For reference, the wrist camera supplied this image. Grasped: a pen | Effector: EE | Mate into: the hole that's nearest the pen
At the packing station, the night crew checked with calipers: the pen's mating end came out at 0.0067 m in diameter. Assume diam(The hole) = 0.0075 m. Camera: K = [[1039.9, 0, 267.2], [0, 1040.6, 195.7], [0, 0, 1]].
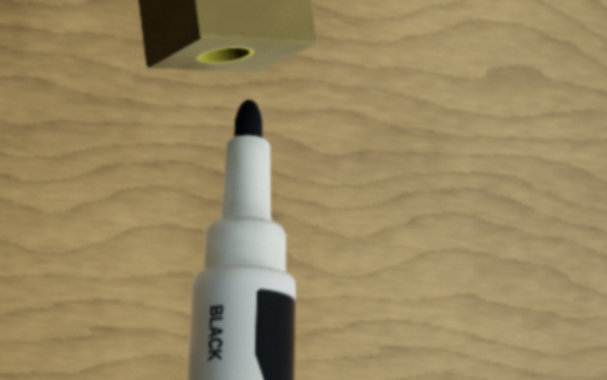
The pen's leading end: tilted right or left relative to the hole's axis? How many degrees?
9° right

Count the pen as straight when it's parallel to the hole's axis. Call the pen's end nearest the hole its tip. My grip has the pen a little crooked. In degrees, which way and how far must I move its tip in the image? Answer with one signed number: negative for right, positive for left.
9°

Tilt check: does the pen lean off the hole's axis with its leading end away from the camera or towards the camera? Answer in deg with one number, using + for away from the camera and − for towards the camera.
13

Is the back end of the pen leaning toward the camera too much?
Yes

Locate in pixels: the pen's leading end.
[249, 100]

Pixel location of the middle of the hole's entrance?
[225, 55]

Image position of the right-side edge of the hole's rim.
[250, 52]

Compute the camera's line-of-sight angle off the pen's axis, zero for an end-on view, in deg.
65

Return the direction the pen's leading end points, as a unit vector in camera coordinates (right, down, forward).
[0.02, -0.94, 0.34]

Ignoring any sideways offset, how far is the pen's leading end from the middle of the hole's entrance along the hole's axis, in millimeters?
7 mm

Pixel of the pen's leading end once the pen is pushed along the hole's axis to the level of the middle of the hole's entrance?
[243, 53]
